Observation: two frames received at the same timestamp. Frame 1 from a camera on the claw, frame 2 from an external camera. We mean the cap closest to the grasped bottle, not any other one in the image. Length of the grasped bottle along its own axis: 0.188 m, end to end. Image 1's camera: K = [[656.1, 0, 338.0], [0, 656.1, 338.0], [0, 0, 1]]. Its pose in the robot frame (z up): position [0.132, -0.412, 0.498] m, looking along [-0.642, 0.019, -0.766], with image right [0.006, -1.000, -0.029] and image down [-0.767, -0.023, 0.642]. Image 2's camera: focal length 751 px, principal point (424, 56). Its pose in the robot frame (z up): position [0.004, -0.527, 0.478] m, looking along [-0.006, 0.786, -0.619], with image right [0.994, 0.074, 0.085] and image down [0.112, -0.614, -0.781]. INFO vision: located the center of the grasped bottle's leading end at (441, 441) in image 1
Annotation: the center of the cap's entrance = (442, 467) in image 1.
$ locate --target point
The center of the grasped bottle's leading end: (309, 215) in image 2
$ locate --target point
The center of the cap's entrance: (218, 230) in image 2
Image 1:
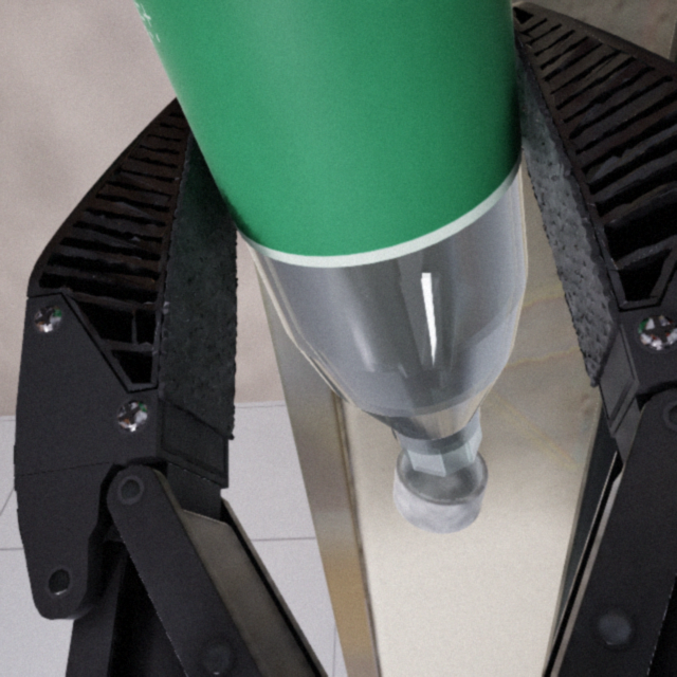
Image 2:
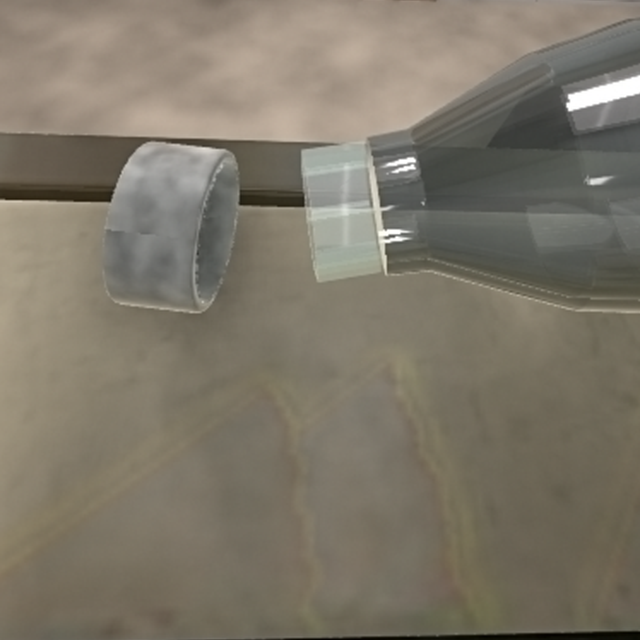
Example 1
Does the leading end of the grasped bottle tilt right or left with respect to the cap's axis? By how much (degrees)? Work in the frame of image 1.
13° right
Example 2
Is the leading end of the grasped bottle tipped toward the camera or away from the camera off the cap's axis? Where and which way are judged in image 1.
Away
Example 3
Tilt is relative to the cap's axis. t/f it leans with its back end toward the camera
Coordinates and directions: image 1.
true
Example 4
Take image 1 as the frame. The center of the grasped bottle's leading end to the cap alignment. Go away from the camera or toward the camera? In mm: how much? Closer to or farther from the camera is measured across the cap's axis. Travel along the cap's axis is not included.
4 mm away
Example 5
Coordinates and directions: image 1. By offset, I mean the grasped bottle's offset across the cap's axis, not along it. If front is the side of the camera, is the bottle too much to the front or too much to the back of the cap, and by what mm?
Too much to the front, 4 mm.
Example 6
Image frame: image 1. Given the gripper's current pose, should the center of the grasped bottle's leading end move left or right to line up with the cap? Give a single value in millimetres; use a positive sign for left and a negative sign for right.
-1
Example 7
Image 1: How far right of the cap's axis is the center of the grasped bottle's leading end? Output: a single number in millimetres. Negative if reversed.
-1
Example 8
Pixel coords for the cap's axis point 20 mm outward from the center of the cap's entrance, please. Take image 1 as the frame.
(449, 423)
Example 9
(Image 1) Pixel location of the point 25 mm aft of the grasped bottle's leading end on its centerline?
(427, 388)
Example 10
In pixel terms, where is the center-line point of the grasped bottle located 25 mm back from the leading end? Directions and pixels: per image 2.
(444, 194)
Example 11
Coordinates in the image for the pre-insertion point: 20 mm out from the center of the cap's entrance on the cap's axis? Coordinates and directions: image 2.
(327, 242)
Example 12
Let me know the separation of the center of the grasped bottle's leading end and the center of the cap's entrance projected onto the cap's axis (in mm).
16
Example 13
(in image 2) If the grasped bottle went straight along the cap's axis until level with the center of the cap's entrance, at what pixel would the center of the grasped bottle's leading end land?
(219, 205)
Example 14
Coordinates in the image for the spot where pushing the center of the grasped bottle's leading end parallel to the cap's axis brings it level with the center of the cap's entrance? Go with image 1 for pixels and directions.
(435, 477)
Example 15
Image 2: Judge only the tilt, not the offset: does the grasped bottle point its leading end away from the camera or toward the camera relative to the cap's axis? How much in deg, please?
5° toward
